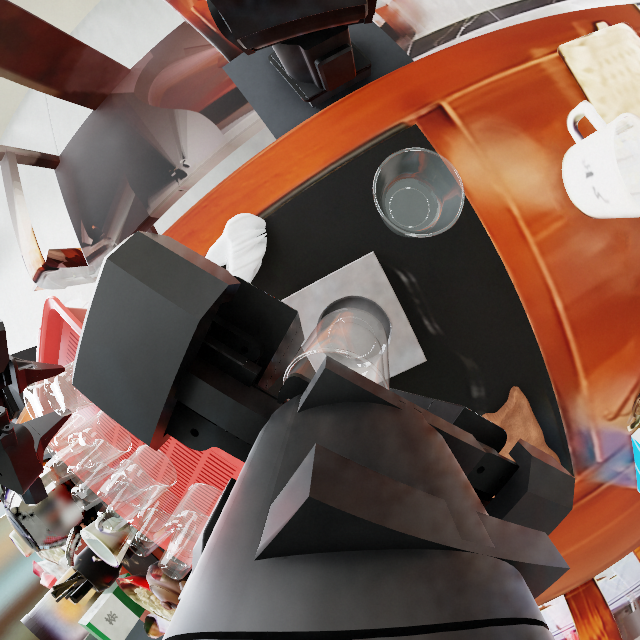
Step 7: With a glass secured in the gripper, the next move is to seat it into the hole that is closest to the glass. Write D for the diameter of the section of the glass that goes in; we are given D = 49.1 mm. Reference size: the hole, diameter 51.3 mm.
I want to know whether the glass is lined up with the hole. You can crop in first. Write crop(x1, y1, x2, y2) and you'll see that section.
crop(280, 250, 440, 410)
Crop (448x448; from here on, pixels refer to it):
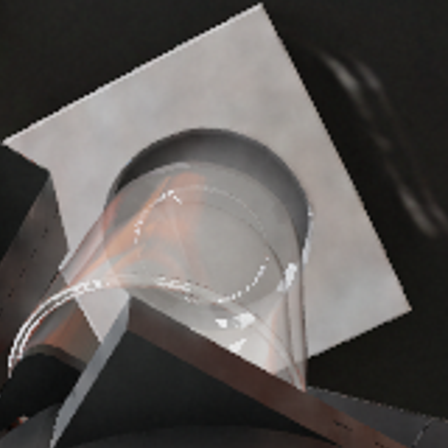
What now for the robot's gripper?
Tilt the glass's rear end 4° right and 16° up in the image, pivoting on its leading end. Shift the glass 1 mm up in the image. Then slide it straight in.
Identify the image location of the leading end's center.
(201, 245)
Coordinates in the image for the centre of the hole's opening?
(206, 231)
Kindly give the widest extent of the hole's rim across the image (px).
210 px
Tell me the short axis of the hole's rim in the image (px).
201 px
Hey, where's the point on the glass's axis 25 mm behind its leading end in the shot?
(183, 305)
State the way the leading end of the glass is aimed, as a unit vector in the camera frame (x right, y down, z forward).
[0.23, -0.46, 0.86]
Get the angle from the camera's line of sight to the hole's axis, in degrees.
14°
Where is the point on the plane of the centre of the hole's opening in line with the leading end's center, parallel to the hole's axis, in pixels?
(203, 236)
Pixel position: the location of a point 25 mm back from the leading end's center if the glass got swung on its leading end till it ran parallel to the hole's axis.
(191, 275)
